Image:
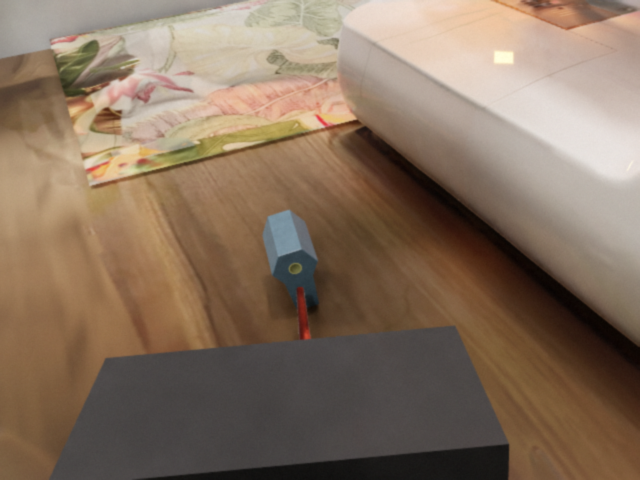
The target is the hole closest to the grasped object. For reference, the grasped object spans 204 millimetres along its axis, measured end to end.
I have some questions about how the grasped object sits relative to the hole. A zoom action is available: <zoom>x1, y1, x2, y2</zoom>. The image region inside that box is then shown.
<zoom>270, 230, 370, 330</zoom>
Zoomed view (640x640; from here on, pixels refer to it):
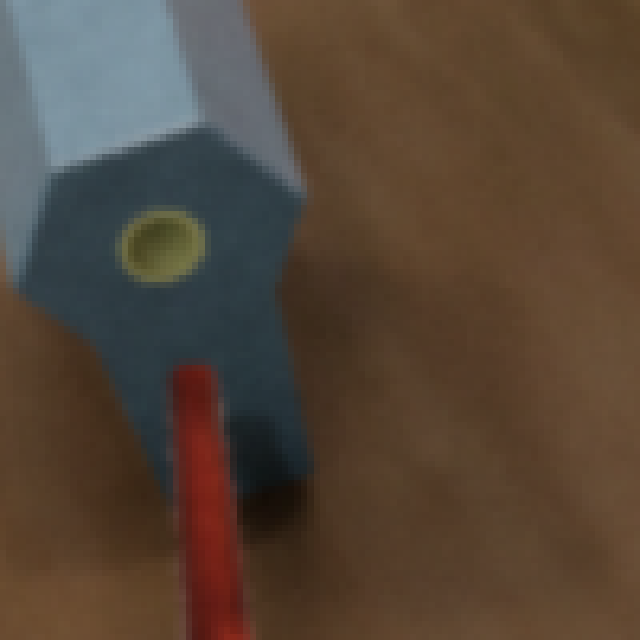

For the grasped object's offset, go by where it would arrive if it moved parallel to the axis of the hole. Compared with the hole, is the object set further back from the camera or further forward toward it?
Further back

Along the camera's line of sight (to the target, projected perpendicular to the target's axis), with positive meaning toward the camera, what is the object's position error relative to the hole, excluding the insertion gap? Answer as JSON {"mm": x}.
{"mm": -3.7}

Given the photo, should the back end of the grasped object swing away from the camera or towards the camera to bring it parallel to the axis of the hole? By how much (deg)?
towards, 1°

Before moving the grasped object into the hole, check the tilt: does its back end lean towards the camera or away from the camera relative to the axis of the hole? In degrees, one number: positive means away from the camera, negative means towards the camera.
1

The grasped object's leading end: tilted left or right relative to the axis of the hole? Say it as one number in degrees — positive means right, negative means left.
7

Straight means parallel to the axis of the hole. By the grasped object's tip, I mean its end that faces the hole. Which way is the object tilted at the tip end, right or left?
Right
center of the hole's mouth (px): (161, 246)
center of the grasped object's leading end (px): (192, 374)
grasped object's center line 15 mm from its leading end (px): (204, 524)
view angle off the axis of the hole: 38°
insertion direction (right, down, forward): [-0.20, -0.56, 0.80]
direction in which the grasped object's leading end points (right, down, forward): [-0.08, -0.61, 0.79]
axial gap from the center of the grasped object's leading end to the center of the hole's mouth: 9.9 mm
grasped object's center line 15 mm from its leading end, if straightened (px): (232, 515)
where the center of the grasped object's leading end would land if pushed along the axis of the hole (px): (167, 287)
